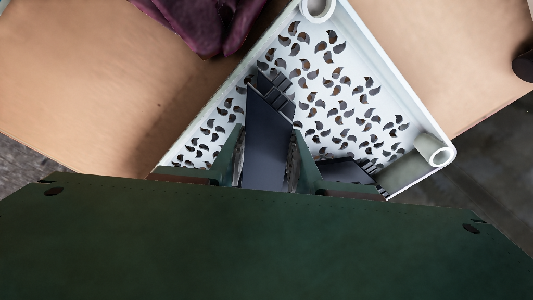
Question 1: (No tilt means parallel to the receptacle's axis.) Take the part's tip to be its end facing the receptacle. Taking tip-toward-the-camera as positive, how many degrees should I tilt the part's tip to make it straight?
2.9 degrees
